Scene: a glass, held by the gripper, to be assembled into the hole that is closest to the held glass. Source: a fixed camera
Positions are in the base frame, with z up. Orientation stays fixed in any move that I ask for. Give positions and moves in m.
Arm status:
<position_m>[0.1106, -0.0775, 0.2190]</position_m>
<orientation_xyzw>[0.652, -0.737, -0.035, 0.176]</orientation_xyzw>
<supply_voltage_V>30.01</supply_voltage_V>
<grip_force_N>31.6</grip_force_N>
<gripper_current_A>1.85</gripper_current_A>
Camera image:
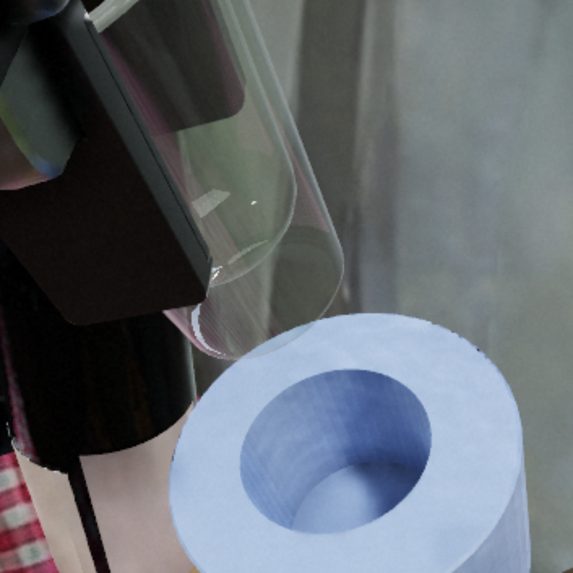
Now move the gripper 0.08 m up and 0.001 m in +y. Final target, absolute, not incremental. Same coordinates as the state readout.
[0.1106, -0.0765, 0.2990]
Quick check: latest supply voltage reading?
30.01 V
